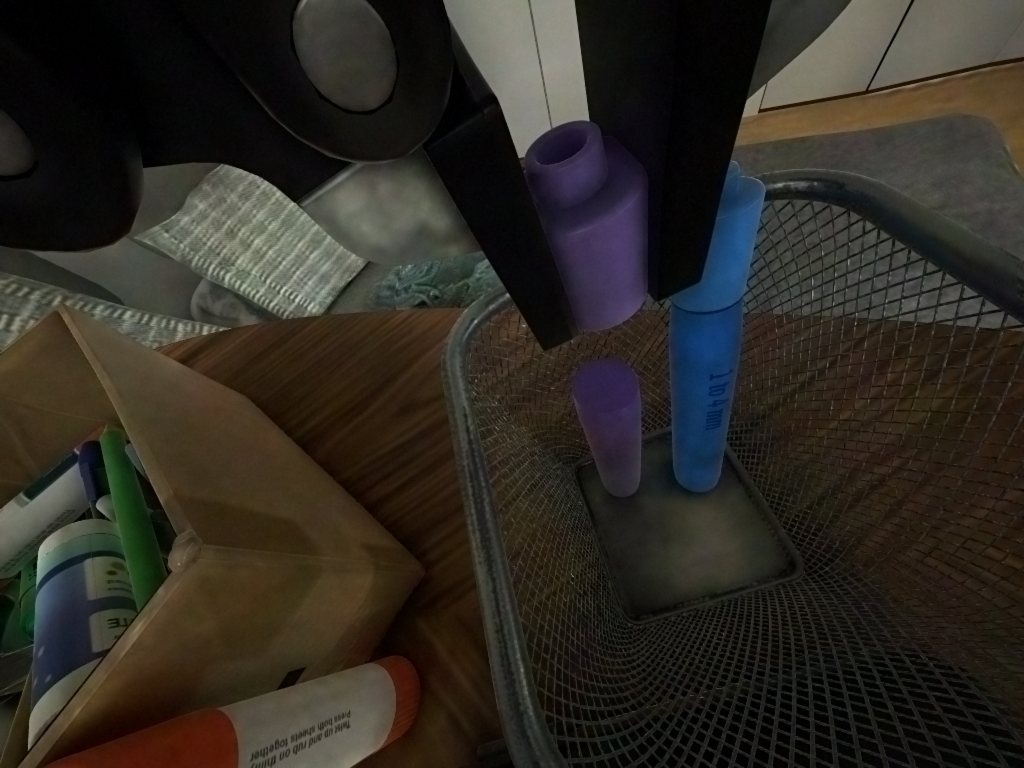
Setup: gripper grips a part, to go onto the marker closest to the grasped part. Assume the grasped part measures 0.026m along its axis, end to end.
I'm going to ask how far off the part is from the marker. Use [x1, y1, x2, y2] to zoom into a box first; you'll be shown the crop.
[380, 90, 780, 490]
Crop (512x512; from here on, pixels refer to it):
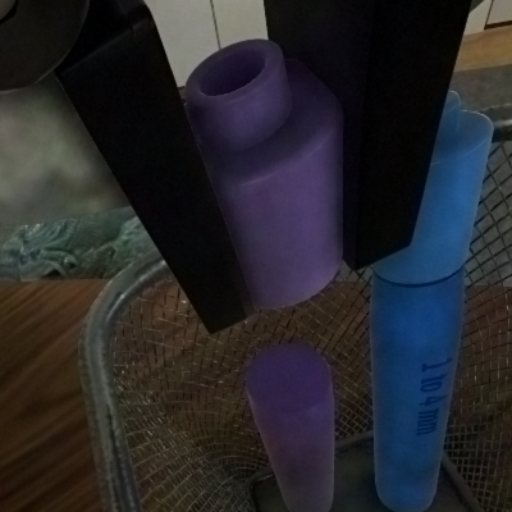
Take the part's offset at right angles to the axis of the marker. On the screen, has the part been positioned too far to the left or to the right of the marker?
It has been positioned too far to the right.
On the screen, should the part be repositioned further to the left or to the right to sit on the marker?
It should be repositioned further to the left.
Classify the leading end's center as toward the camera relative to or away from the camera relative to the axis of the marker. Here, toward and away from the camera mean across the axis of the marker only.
away
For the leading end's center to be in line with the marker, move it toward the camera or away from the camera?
toward
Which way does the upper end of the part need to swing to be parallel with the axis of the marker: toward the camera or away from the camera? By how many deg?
away, 3°
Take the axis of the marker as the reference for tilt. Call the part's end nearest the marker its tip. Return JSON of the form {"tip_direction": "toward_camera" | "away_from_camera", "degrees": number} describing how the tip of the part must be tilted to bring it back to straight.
{"tip_direction": "toward_camera", "degrees": 3}
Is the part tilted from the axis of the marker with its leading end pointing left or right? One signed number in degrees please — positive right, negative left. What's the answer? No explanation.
5
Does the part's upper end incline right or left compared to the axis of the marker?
left
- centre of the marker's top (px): (286, 376)
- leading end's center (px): (280, 262)
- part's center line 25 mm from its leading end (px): (235, 79)
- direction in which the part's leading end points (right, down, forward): [0.37, 0.43, 0.82]
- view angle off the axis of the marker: 30°
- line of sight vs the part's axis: 41°
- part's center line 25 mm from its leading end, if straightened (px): (258, 63)
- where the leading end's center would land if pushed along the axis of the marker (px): (291, 367)
